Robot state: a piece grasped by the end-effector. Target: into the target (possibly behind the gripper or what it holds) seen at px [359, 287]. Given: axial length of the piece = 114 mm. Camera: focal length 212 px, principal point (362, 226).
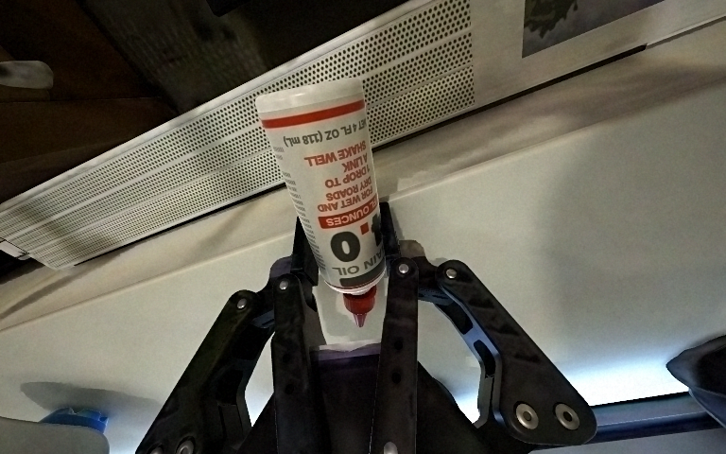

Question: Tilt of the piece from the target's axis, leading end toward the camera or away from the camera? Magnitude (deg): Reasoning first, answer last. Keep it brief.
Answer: Leading end at (358, 283)
50 mm back along its center line: (343, 223)
If it were straight, that would be at (357, 221)
The difference has a component of 1.0 px toward the camera
At about 0.95 px/mm, that's 1.0 / 0.95 = 1.1 mm
Its tail end leans asin(1.1 / 50) = 1° that way, so its leading end points away from the camera
Final answer: away, 1°
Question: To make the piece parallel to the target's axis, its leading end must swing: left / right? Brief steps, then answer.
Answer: Leading end at (358, 283)
50 mm back along its center line: (343, 223)
If it were straight, that would be at (357, 221)
The difference has a component of 14.0 px left
At about 1.8 px/mm, that's 14.0 / 1.8 = 7.8 mm
Its tail end leans asin(7.8 / 50) = 9° that way, so its leading end points right
Final answer: left
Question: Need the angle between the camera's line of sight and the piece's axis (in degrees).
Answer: 42°
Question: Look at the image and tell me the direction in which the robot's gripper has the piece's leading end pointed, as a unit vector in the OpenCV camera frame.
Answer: [0.16, 0.81, 0.56]
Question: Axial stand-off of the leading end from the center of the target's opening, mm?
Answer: 3.4 mm
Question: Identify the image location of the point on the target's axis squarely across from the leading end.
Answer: (359, 283)
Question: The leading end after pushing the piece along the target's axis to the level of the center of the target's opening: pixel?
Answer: (359, 287)
